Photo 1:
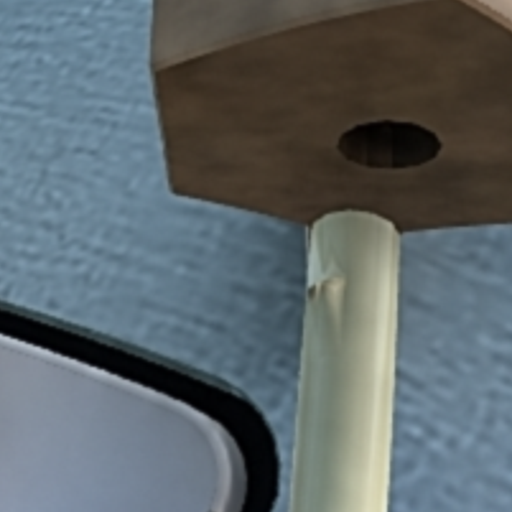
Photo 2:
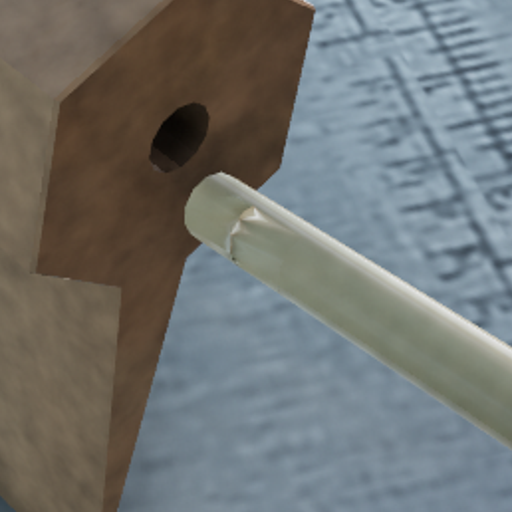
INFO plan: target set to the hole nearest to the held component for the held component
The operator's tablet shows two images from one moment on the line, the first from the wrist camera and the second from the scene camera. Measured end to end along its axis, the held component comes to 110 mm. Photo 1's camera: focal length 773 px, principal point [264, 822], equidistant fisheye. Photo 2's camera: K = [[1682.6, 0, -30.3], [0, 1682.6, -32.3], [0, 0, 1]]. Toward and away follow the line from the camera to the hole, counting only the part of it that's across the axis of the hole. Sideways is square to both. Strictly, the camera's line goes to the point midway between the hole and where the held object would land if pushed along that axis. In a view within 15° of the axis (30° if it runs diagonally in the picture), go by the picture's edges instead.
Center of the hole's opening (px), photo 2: [179, 138]
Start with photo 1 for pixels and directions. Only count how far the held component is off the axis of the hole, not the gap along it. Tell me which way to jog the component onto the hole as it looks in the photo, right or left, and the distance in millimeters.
Right, 3 millimeters
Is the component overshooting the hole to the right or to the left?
left
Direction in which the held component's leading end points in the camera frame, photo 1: [0.08, -0.99, -0.15]
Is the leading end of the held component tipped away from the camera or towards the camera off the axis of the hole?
Away
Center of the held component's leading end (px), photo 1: [354, 234]
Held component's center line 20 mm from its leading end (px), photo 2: [346, 291]
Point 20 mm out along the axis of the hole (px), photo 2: [314, 237]
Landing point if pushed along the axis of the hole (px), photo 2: [157, 164]
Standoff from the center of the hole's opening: 0.009 m
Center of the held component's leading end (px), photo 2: [211, 205]
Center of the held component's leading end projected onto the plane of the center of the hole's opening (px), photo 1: [352, 156]
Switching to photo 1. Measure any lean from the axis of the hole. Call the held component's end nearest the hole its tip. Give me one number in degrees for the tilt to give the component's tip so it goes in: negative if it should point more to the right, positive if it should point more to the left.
+3°
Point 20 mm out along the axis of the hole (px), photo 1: [397, 346]
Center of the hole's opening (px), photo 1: [389, 146]
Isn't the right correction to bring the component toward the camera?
Yes
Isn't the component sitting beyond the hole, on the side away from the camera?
Yes
